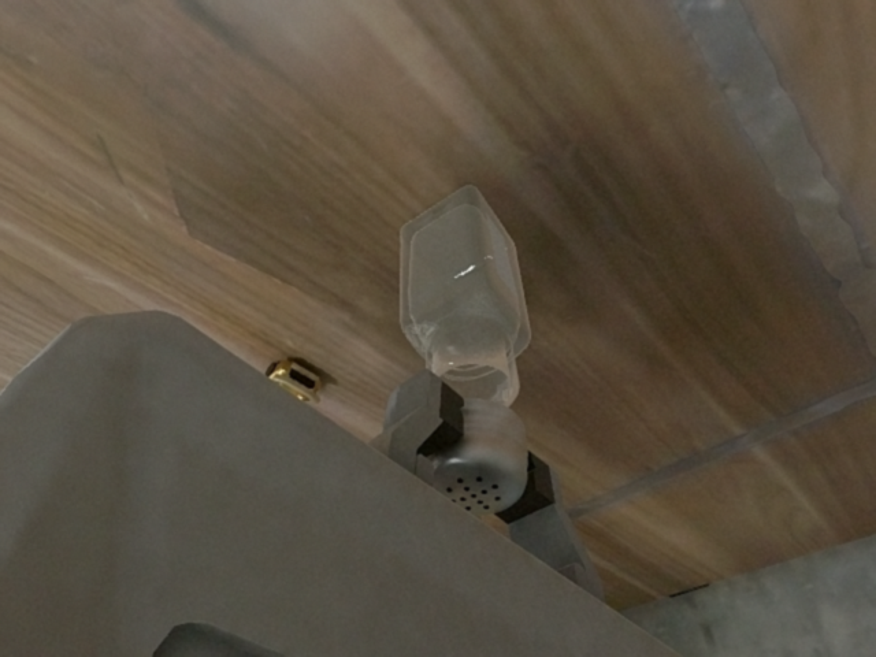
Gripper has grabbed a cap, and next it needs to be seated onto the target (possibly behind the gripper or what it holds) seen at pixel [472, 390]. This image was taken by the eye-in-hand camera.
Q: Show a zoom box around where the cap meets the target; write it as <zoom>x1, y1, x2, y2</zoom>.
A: <zoom>350, 300, 570, 520</zoom>
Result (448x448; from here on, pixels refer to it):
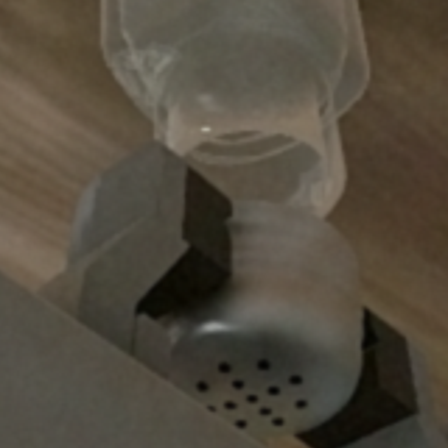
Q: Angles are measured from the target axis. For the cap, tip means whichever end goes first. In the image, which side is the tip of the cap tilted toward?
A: Right
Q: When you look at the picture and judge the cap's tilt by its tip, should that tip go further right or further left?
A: The tip should go further left.
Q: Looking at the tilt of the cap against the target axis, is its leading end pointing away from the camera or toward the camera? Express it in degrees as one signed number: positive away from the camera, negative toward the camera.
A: +5.7
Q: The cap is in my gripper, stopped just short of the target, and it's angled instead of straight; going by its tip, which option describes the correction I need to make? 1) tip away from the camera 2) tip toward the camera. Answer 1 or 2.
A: 2
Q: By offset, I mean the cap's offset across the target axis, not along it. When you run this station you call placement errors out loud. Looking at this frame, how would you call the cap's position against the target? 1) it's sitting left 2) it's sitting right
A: 1
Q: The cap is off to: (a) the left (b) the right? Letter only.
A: a
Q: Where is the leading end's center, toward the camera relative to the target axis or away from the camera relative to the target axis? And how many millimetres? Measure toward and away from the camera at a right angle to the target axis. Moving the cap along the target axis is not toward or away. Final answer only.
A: 11 mm away
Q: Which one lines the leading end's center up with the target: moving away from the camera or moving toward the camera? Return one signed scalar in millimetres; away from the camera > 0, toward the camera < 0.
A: -11
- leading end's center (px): x=253, y=275
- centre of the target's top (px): x=249, y=185
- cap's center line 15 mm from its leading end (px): x=252, y=354
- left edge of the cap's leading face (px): x=150, y=277
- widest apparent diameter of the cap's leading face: 209 px
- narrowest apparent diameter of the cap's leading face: 140 px
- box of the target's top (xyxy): [154, 118, 345, 244]
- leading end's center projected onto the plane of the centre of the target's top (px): x=249, y=229
